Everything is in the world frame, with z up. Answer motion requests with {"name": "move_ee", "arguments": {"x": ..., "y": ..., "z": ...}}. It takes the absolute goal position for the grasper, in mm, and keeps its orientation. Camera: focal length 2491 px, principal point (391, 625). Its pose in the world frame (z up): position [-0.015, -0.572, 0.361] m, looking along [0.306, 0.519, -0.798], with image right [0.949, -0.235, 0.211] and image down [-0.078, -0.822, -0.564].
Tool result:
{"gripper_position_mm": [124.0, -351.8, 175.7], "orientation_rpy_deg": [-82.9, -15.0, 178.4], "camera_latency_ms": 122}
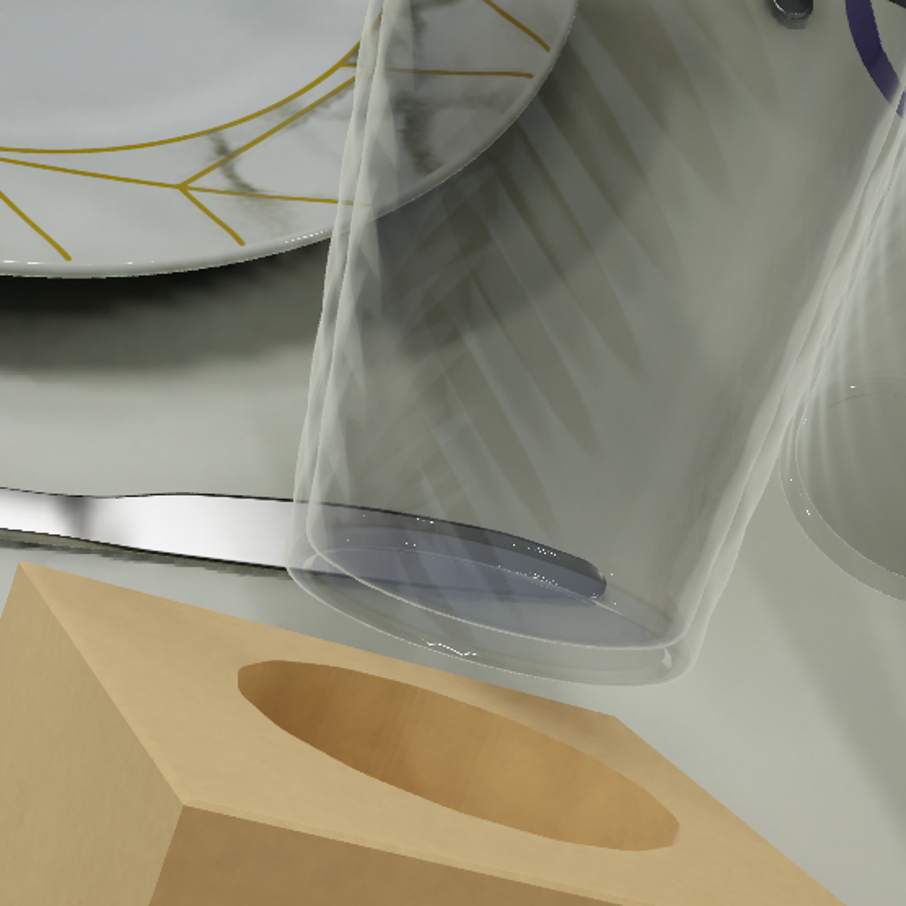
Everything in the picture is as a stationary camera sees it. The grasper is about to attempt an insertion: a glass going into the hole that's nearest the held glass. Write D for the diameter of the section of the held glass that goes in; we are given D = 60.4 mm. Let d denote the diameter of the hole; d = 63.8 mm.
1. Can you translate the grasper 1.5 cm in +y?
{"name": "move_ee", "arguments": {"x": 124.0, "y": -336.8, "z": 175.7}}
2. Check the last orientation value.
[-82.9, -15.0, 178.4]
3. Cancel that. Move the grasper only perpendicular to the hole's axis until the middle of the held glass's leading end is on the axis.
{"name": "move_ee", "arguments": {"x": 125.5, "y": -354.6, "z": 177.3}}
